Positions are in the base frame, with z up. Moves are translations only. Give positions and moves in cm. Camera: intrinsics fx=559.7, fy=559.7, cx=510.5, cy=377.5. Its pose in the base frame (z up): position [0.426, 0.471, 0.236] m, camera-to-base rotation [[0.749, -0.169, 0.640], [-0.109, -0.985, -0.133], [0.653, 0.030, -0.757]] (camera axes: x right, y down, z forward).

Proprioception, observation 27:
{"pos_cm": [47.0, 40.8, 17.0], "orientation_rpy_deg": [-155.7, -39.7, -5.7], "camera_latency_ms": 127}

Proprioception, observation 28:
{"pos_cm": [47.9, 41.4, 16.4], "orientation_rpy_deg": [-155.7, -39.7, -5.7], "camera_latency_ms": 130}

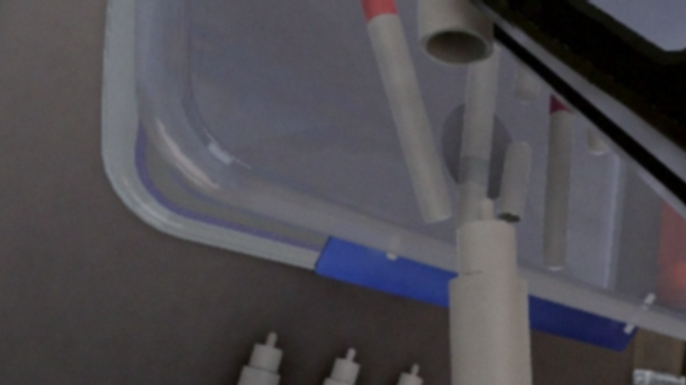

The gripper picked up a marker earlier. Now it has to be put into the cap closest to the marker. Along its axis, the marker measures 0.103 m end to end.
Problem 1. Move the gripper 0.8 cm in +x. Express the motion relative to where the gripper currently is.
[0.8, 0.0, 0.0]
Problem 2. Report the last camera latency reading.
130 ms
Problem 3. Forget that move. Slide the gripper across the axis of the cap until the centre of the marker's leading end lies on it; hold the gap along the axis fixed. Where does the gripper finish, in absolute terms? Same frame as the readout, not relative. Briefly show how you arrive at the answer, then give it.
Now at [47.9, 41.4, 16.4]
Move by [-0.1, 0.0, -0.7]
x: 47.9 - 0.1 = 47.8
y: 41.4 + 0.0 = 41.4
z: 16.4 - 0.7 = 15.7
Final answer: [47.8, 41.4, 15.7]
